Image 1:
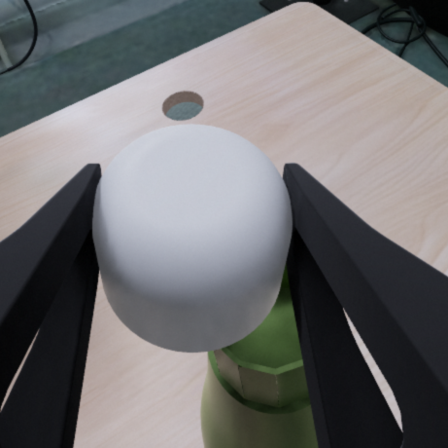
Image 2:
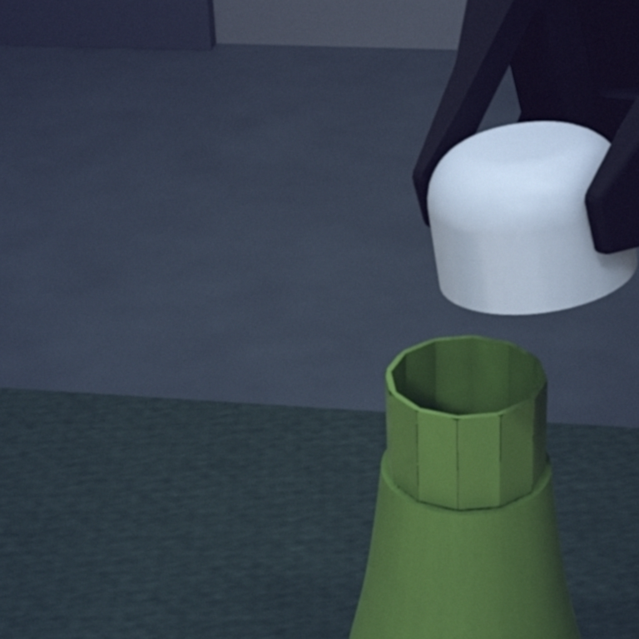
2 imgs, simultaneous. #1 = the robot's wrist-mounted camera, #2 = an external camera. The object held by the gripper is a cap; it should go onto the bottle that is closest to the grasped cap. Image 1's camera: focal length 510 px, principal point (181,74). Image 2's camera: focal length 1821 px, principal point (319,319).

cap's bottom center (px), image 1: (191,258)
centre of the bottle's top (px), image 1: (267,300)
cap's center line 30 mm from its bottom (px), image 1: (193,178)
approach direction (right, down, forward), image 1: [0.15, 0.76, 0.64]
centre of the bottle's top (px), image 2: (465,375)
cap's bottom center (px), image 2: (537,272)
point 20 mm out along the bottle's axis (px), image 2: (465,300)
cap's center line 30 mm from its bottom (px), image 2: (520,143)
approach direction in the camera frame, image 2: [0.04, 0.87, 0.49]
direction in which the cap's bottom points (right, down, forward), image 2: [0.17, 0.90, 0.40]
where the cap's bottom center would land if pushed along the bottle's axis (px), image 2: (535,392)
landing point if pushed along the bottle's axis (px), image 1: (206,316)
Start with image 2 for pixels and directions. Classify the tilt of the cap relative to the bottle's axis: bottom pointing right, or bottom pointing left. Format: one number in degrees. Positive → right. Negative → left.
7.8
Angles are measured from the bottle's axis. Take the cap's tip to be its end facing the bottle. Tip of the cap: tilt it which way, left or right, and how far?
7.8° to the left
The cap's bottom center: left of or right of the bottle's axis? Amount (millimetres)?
right, 16.0 mm
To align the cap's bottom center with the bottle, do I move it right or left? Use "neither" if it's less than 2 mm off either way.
left
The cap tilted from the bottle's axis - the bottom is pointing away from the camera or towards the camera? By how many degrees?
towards, 4.5°
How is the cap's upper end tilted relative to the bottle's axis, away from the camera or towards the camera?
away
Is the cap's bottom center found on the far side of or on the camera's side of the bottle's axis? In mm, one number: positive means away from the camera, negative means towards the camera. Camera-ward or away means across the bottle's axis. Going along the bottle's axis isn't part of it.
-7.0
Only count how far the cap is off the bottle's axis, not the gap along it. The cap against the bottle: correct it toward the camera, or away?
away
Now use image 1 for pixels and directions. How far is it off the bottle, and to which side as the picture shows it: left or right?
17.4 mm to the left
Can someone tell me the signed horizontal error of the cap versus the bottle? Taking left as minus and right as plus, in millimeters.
-17.4 mm
